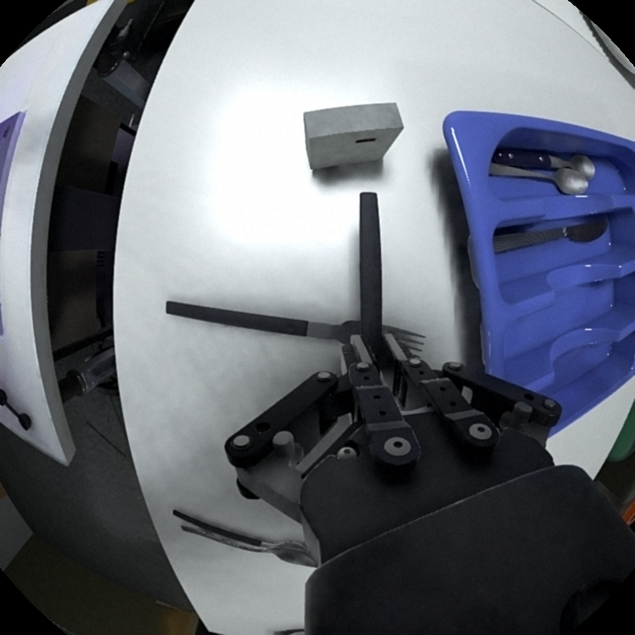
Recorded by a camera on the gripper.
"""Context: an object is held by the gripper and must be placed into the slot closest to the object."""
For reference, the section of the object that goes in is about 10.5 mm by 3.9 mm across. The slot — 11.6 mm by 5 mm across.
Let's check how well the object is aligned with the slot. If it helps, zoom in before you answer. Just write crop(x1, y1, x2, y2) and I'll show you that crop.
crop(290, 80, 460, 250)
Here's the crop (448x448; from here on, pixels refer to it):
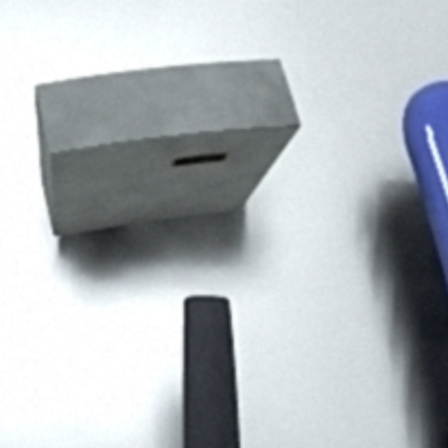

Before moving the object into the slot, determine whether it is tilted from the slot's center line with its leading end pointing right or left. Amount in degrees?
Right, 9.8°

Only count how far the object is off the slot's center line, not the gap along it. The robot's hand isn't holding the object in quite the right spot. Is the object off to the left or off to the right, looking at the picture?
It's off to the left.

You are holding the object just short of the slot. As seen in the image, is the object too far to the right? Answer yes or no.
No

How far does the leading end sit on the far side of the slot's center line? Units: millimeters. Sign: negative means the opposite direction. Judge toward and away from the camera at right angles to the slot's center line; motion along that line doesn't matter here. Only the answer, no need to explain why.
-5

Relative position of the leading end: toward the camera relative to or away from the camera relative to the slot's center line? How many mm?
Toward, 5 mm

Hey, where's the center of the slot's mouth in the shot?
(199,159)

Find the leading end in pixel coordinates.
(206,296)

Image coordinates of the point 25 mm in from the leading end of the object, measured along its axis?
(210,413)

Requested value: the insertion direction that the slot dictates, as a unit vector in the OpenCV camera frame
[-0.20, -0.96, -0.21]

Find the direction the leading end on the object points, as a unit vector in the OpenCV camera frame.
[-0.04, -0.96, -0.27]

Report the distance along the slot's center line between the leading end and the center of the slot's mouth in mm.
33 mm

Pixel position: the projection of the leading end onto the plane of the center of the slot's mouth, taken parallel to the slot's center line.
(171,156)
